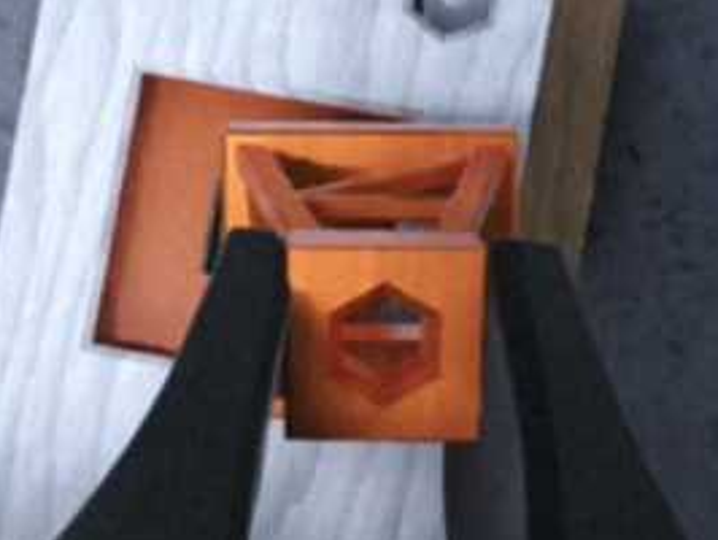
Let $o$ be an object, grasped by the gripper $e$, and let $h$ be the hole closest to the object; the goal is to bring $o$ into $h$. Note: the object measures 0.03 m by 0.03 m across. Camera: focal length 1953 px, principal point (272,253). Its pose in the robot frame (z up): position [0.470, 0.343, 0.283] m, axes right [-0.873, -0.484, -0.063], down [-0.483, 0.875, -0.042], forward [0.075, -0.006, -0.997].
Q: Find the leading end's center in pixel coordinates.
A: (365,263)

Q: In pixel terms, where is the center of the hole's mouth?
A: (252,231)

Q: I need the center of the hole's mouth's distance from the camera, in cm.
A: 21.6 cm

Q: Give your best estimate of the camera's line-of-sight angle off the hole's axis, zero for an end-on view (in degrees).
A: 5

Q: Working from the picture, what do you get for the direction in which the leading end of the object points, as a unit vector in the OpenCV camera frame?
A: [0.01, -0.16, 0.99]

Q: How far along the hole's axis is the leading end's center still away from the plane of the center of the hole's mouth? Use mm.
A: Unclear when looking along the axis: probably 0 to 14 mm. A look from the side would help.

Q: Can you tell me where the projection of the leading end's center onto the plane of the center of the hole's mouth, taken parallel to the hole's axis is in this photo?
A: (366,266)

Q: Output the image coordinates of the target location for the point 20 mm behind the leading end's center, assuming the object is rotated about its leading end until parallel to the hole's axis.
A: (361,255)

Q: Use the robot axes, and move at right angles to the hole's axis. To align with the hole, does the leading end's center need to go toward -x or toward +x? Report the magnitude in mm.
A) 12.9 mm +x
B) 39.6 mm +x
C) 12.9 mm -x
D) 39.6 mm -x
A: A

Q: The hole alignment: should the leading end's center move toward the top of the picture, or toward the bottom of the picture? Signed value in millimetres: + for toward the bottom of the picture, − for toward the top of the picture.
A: -3.9

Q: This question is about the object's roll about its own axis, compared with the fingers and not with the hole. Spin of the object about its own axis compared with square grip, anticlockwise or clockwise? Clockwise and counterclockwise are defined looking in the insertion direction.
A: Anticlockwise

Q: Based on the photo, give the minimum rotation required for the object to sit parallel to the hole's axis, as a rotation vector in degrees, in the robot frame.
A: [9, 9, 0]

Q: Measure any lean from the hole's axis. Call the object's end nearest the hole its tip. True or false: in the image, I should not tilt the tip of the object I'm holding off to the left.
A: True

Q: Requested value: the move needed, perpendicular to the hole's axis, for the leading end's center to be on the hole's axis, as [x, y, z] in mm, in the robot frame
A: [12.9, 2.7, 0.0]

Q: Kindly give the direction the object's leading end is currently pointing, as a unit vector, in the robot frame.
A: [0.15, -0.15, -0.98]

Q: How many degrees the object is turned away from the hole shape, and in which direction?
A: 10° counterclockwise

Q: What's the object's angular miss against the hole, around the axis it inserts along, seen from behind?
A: 10 degrees counterclockwise

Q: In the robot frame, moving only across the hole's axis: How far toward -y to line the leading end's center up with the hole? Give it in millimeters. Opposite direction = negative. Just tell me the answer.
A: -2.7

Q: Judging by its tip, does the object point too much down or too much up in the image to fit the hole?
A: up

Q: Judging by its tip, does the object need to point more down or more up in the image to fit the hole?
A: down

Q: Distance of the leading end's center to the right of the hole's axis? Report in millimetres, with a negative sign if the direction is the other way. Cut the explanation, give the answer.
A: 12.6

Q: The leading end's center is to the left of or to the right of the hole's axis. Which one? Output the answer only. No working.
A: Right
